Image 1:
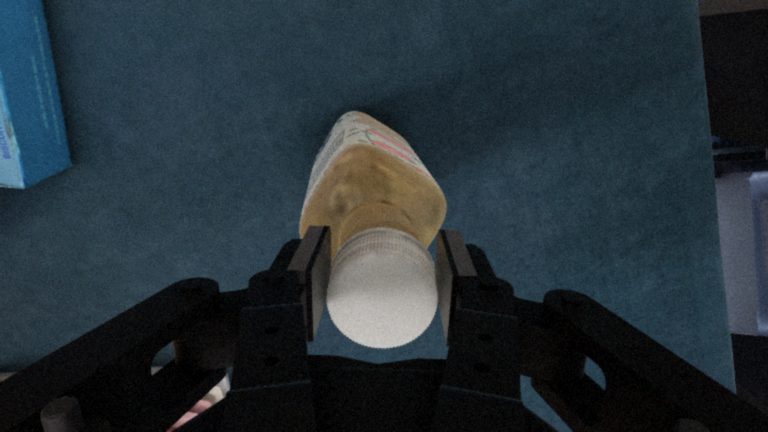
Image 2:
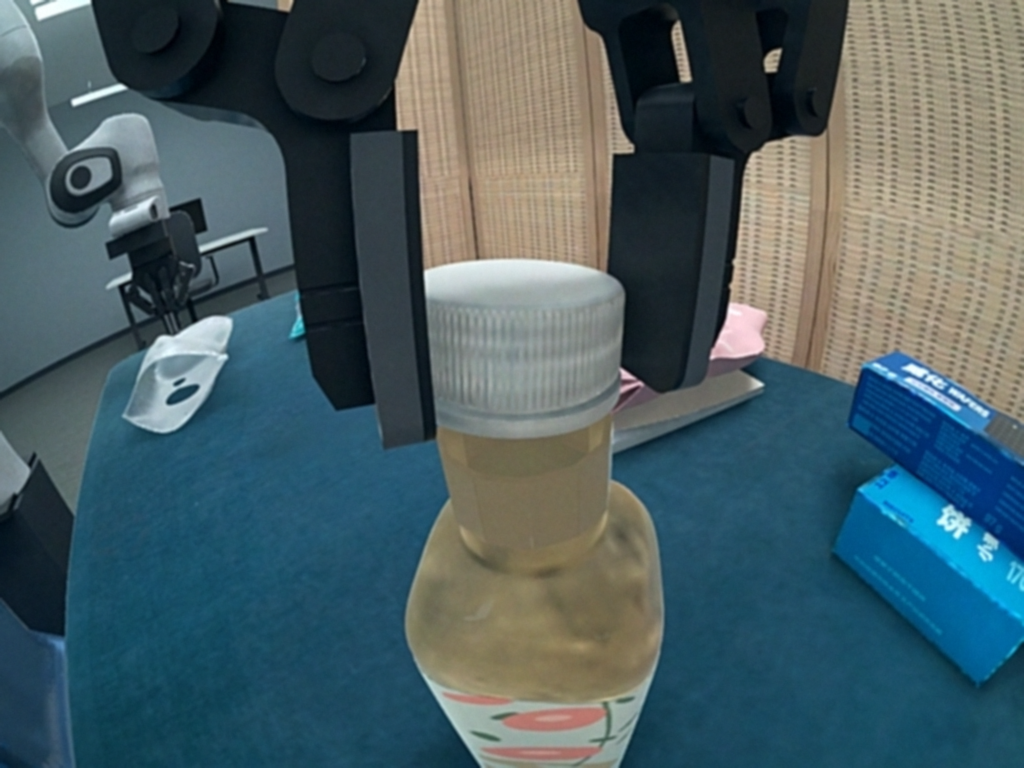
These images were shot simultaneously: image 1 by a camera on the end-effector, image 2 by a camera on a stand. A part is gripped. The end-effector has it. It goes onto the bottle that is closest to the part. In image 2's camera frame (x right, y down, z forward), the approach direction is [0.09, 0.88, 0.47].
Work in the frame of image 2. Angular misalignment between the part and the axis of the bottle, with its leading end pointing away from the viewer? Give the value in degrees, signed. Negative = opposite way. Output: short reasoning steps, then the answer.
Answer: If it were straight, the part would be seen about 62° from end-on
It's seen about 64° from end-on
Its rear end leans 64 - 62 = 2° away from the viewer, so its leading end points toward the viewer
Answer: -2

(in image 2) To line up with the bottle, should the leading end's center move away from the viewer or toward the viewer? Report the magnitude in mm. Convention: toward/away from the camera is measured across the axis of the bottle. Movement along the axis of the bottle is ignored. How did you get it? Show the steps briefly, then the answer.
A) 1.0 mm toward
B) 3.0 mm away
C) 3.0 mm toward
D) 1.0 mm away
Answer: Image 2: leading end at (513, 381), bottle at (523, 424)
Image 1: leading end at (382, 276), bottle at (381, 259)
Let g be the gap along the axis, d the offset away from image 2's camera, and s the offset to the right in image 2
s ≈ -1.1 mm
In image 2 it looks 7.9 mm out along the axis: 0.83 g + 0.55 d = 7.9
In image 1 it looks -0.6 mm across the axis (right is positive): -0.52 d - 0.86 s = -0.6
Solving: g = 7.5 mm, d = 3.0 mm
Answer: C

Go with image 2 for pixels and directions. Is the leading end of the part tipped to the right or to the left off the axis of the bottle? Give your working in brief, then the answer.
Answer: Leading end at (513, 381)
10 mm back along its center line: (513, 327)
If it were straight, that would be at (507, 328)
The difference has a component of 5.9 px to the right
At about 5.96 px/mm, that's 5.9 / 5.96 = 1.0 mm
Its rear end leans asin(1.0 / 10) = 6° that way, so its leading end points to the left
Answer: left

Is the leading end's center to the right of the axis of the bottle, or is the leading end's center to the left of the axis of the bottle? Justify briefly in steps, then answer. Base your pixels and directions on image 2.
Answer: Leading end at (513, 381), bottle at (523, 424)
Gap along the axis ≈ 7.5 mm
Pushed straight on, it lands at (516, 416)
Its miss has a component of 6.0 px to the left
Scale that way ≈ 5.49 px/mm
Offset = 6.0 / 5.49 = 1.1 mm
Answer: left

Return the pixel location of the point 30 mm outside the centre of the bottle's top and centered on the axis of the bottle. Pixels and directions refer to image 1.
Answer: (389, 299)

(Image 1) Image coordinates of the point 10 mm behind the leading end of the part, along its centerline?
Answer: (382, 289)

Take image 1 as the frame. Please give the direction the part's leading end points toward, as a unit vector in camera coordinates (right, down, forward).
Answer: [0.02, -0.33, 0.95]

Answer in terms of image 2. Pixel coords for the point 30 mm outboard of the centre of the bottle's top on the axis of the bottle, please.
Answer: (507, 258)

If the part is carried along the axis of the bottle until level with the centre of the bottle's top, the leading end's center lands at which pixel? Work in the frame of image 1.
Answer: (381, 267)

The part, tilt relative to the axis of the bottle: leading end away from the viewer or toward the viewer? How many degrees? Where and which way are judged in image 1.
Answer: 1° away

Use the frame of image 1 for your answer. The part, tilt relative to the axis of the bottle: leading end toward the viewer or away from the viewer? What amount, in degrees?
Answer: 1° away
